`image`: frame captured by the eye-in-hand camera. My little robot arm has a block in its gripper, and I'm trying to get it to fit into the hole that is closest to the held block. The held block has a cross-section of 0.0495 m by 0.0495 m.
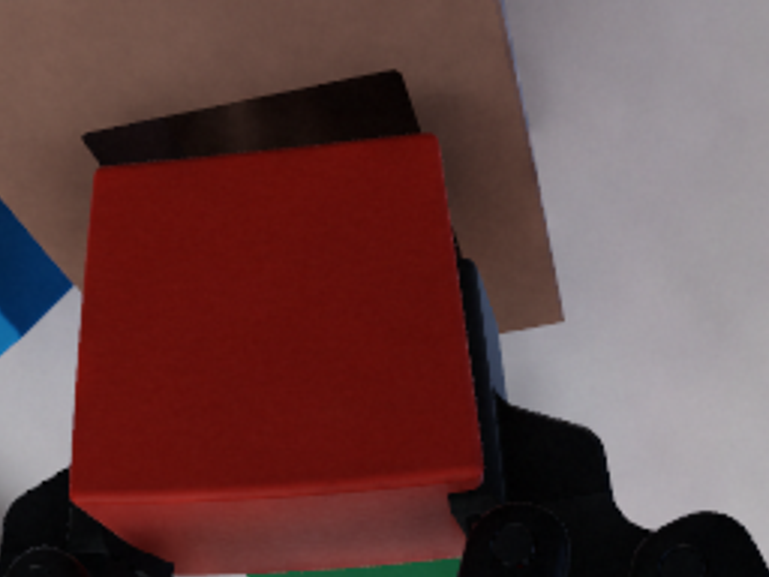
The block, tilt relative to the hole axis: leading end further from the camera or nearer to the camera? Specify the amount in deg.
Nearer, 5.1 deg
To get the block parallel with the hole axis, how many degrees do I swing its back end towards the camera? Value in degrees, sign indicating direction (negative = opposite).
5.1
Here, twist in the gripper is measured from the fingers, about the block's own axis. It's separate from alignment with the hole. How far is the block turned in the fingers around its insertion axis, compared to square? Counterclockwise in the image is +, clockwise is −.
-10.5°
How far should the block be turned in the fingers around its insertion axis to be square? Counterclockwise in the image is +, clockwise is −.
10.5°
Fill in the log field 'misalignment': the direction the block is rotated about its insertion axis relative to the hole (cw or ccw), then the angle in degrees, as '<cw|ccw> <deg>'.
cw 9.3
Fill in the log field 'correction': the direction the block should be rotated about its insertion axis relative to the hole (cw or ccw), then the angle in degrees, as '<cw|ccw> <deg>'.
ccw 9.3
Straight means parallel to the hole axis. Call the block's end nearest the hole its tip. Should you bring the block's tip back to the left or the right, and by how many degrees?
The right, 2.5°
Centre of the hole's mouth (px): (284, 204)
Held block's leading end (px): (287, 234)
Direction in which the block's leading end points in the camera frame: [-0.07, -0.76, 0.65]
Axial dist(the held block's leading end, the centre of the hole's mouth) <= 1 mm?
No
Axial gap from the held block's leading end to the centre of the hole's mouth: 6 mm
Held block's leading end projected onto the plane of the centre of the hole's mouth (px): (287, 204)
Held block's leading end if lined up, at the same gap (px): (284, 234)
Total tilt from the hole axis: 5.7 deg
